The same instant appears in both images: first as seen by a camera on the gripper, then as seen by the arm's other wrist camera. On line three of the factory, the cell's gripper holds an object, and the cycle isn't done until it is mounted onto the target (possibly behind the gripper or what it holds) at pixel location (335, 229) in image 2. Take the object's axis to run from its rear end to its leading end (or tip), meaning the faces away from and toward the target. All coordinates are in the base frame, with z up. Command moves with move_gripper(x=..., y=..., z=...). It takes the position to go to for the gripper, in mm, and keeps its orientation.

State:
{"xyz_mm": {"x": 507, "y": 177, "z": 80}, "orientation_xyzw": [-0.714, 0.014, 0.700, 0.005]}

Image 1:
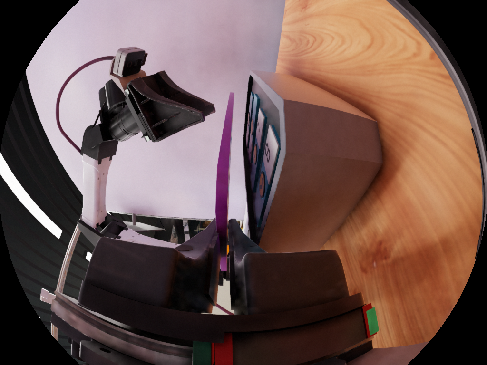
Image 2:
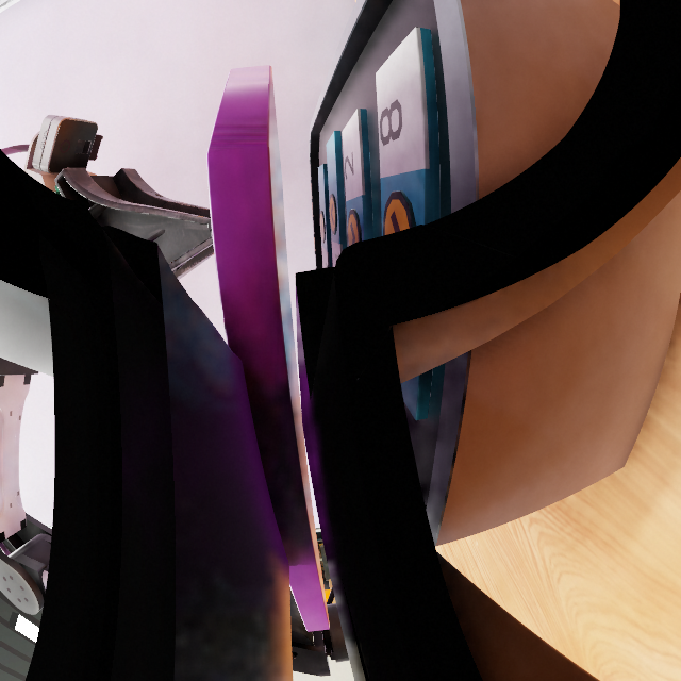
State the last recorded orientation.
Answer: [-0.714, 0.014, 0.700, 0.005]

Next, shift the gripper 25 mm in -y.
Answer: move_gripper(x=507, y=152, z=80)
